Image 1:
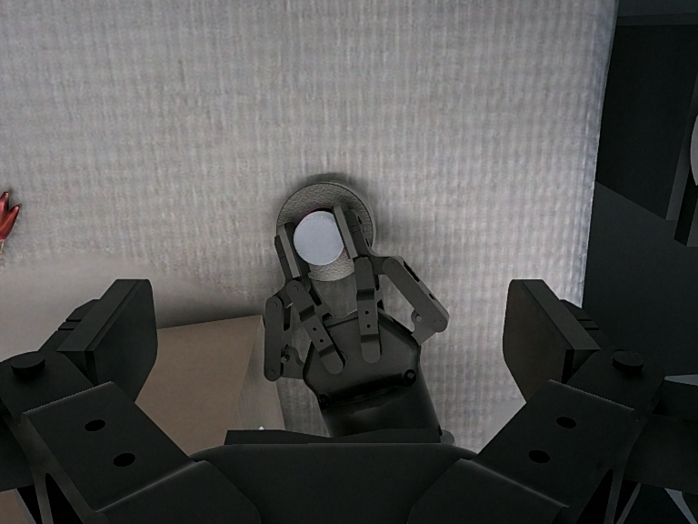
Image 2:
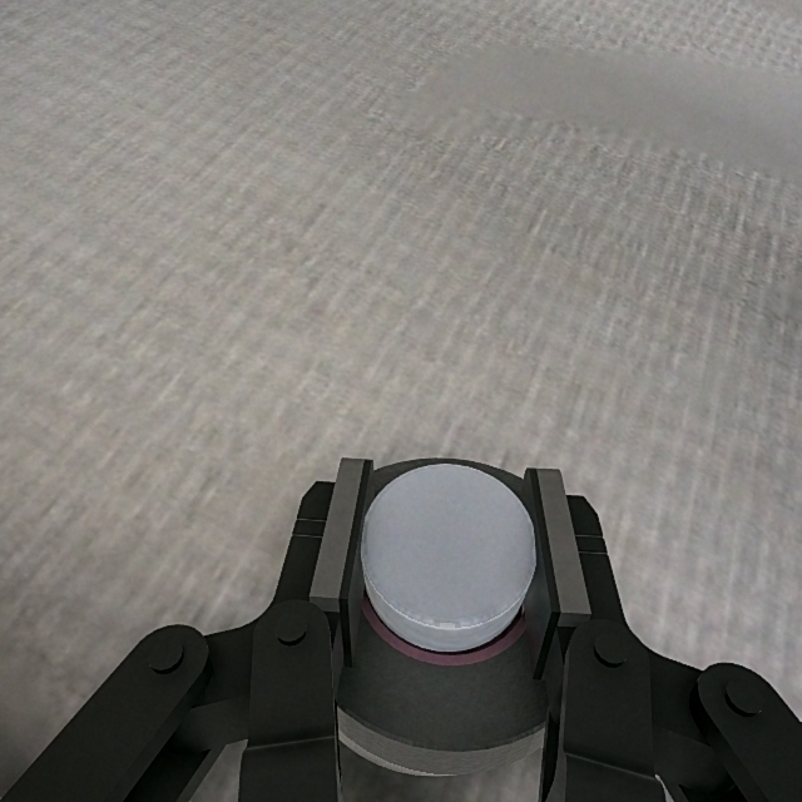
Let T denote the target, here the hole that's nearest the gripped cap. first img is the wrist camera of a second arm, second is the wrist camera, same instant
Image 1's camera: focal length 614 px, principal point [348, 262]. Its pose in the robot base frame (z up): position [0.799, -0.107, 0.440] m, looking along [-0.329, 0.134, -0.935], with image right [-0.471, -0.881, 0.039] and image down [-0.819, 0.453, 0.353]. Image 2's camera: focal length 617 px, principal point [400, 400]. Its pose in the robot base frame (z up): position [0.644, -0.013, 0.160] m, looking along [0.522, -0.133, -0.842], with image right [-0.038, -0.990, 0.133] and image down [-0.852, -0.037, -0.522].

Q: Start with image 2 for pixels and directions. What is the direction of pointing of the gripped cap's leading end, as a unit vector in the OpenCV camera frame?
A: [0.01, 0.60, 0.80]
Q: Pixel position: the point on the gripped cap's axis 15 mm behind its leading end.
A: [448, 540]
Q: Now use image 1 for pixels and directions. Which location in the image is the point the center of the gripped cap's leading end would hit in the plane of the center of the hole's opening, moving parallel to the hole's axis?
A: [323, 234]
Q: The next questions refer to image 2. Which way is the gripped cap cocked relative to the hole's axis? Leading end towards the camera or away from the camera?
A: away
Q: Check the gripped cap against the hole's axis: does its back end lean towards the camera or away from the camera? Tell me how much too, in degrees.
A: towards, 10°
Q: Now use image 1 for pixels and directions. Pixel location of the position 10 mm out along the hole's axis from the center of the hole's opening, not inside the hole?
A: [320, 234]
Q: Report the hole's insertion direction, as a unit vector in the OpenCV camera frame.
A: [0.19, -0.17, 0.97]
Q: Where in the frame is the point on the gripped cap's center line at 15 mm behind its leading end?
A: [318, 241]
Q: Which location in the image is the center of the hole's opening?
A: [323, 233]
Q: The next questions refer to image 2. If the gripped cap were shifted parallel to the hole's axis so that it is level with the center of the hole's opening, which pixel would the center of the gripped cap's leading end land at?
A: [443, 577]
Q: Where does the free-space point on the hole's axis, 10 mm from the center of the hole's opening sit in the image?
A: [449, 549]
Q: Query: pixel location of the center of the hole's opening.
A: [446, 575]
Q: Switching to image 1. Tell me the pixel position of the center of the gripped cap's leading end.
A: [322, 234]
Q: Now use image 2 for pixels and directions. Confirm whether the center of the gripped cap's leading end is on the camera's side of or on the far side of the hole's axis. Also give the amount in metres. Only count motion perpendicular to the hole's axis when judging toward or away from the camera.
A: camera's side, 0.0006 m
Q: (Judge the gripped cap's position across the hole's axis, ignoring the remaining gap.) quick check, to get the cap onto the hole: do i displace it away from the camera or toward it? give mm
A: away from the camera, 0.6 mm
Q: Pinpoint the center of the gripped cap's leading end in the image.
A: [444, 570]
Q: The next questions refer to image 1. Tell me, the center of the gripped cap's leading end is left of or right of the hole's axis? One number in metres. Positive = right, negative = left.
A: -0.0003
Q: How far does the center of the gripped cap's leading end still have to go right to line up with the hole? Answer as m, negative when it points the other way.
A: +0.0003
